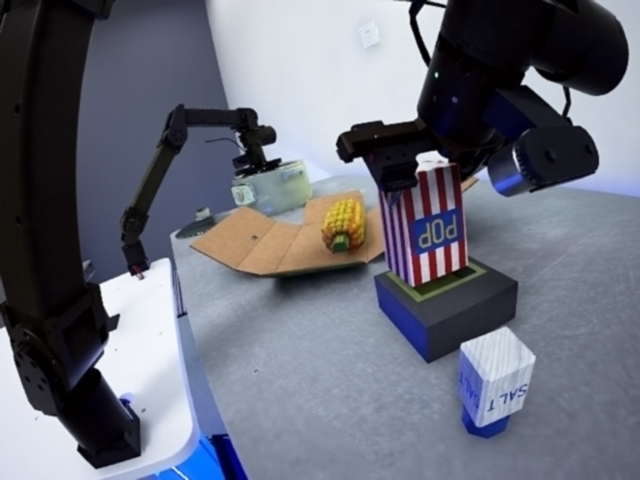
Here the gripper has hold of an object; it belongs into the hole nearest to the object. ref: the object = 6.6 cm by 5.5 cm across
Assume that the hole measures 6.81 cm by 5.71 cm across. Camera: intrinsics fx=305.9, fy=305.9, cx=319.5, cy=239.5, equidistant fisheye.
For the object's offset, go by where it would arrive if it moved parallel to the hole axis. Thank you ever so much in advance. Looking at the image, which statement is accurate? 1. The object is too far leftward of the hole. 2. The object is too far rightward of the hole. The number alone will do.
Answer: 1
